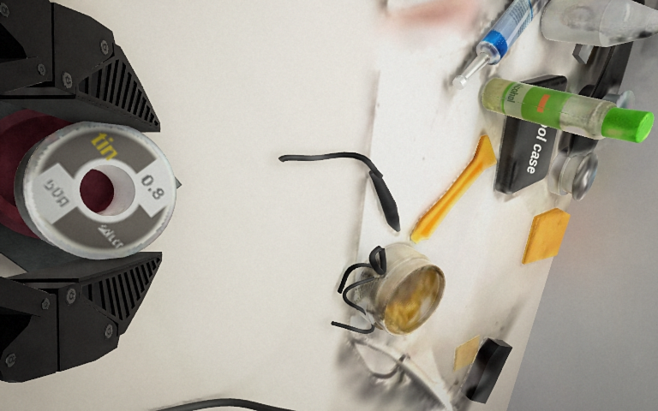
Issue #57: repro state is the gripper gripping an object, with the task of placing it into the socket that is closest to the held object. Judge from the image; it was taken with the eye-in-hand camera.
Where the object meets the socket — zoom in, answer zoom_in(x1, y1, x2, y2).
zoom_in(0, 70, 250, 320)
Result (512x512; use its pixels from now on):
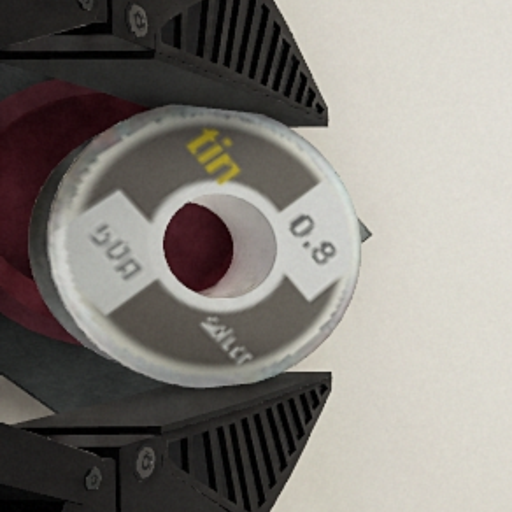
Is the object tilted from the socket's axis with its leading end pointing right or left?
Left
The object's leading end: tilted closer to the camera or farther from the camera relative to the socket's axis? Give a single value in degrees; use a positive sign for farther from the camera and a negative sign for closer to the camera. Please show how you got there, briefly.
Leading end at [183, 247]
30 mm back along its center line: [222, 249]
If it were straight, that would be at [201, 297]
The difference has a component of 39.4 px closer to the camera
At about 4.67 px/mm, that's 39.4 / 4.67 = 8.4 mm
Its tail end leans asin(8.4 / 30) = 16° that way, so its leading end points farther from the camera
=> 16
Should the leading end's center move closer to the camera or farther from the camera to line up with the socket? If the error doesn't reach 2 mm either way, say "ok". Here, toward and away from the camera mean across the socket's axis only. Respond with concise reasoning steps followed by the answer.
Leading end at [183, 247], socket at [125, 218]
Gap along the axis ≈ 16.0 mm
Pushed straight in, it lands at [175, 225]
Its miss has a component of 16.2 px farther from the camera
Scale that way ≈ 4.1 px/mm
Offset = 16.2 / 4.1 = 4.0 mm
=> Closer
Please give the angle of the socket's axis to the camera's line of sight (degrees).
18 degrees
